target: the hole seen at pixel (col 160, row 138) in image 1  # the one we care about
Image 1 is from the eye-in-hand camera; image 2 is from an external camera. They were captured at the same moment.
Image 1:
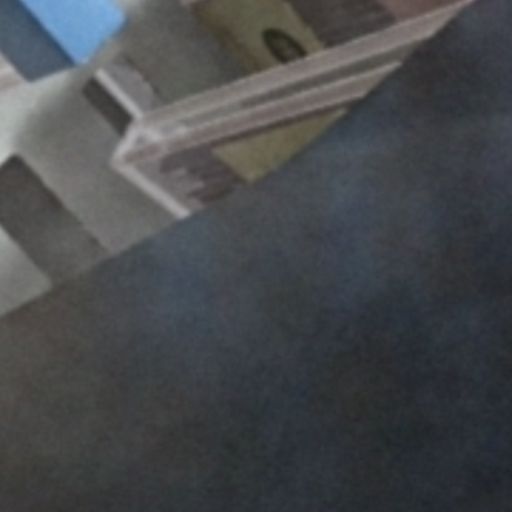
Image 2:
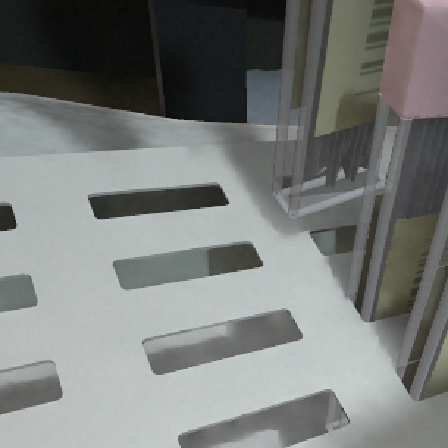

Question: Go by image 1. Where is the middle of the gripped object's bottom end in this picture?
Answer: [192, 198]
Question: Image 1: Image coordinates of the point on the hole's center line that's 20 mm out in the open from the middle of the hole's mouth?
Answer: [253, 119]
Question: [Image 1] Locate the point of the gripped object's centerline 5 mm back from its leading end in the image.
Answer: [222, 191]
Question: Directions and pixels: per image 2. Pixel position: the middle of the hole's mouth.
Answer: [368, 235]
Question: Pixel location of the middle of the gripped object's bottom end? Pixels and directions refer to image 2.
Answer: [334, 191]
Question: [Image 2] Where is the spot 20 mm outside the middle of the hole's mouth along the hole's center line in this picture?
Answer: [390, 116]
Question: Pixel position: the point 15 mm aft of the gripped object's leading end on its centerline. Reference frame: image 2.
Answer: [351, 107]
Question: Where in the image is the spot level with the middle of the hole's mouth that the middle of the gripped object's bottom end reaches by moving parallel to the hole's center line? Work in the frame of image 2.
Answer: [330, 224]
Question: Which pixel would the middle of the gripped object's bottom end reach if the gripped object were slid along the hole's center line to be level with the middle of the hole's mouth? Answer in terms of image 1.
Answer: [165, 201]
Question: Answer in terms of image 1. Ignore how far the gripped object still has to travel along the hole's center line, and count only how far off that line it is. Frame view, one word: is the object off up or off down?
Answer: down
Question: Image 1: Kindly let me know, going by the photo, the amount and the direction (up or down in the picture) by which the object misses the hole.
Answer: Down, 6.0 mm
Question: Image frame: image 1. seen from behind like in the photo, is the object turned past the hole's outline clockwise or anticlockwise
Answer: anticlockwise
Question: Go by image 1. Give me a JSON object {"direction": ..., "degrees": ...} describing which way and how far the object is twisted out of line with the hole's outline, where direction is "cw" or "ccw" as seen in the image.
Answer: {"direction": "ccw", "degrees": 12}
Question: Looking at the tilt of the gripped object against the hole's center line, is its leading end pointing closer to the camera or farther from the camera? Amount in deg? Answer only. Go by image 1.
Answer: 9 deg closer
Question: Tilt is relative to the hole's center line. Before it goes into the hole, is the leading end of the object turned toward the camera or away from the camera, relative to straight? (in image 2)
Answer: away
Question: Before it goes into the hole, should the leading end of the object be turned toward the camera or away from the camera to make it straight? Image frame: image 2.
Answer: toward
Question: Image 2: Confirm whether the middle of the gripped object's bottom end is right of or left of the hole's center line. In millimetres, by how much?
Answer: 5.9 mm left
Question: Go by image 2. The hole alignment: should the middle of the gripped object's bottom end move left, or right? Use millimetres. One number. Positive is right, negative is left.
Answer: 5.9
